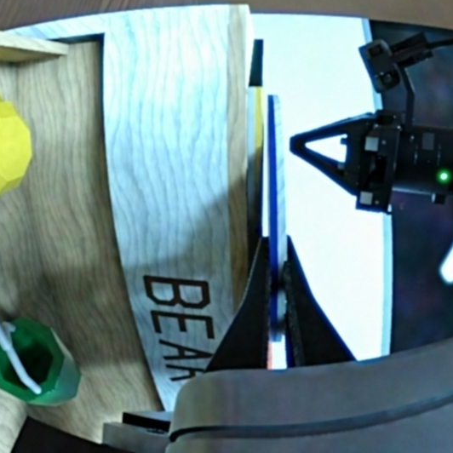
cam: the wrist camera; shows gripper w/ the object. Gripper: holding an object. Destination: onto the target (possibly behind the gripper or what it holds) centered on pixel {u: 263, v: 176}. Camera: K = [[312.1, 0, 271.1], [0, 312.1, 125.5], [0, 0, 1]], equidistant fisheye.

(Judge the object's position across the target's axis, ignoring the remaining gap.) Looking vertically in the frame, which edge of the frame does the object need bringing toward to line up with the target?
The top edge
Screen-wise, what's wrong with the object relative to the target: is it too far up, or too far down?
It's too far down on the screen.
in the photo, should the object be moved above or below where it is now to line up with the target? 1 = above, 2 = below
1
